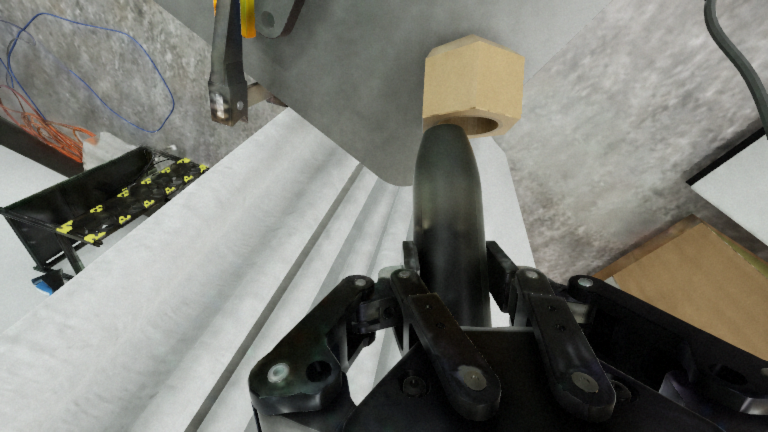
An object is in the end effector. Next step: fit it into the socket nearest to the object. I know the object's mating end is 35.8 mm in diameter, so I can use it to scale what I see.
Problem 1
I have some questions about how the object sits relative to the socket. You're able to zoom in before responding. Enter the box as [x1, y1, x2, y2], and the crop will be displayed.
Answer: [260, 40, 610, 390]
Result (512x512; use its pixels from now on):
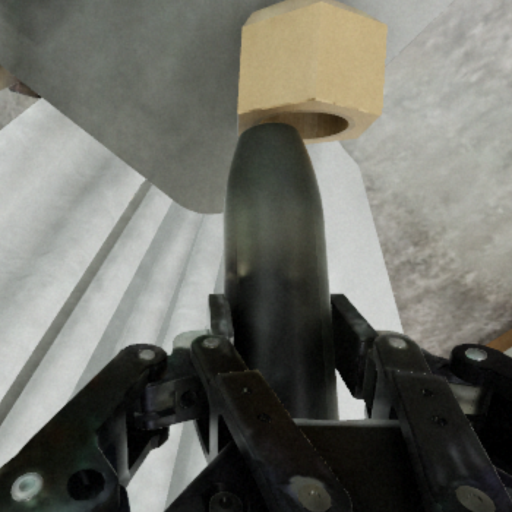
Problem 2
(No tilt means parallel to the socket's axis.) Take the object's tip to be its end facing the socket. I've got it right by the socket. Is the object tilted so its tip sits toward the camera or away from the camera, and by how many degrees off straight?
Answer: Tip away from the camera, 12°
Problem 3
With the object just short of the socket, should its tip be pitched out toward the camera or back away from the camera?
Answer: Out toward the camera
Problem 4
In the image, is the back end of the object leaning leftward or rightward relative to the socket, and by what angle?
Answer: Rightward, 6°
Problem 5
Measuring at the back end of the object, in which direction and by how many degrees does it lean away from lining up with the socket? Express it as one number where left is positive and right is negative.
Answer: -6°
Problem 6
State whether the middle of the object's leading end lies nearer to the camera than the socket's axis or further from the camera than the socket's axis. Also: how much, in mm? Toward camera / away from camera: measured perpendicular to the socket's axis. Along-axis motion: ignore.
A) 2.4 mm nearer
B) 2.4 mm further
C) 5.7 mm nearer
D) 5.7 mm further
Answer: C
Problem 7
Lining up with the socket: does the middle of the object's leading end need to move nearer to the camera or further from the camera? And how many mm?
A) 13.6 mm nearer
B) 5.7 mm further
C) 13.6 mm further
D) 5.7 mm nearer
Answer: B
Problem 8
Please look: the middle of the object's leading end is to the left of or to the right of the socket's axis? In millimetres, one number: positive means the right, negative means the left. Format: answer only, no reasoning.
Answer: -13.4
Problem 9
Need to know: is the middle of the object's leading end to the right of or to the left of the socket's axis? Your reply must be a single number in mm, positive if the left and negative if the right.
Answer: 13.4
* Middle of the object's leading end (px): (268, 135)
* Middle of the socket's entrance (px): (301, 127)
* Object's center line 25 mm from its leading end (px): (271, 193)
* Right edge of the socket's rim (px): (348, 126)
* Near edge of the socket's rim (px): (304, 111)
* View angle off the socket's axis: 73°
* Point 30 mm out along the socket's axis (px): (297, 198)
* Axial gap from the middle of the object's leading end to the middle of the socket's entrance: 5.2 mm
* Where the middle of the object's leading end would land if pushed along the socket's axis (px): (269, 123)
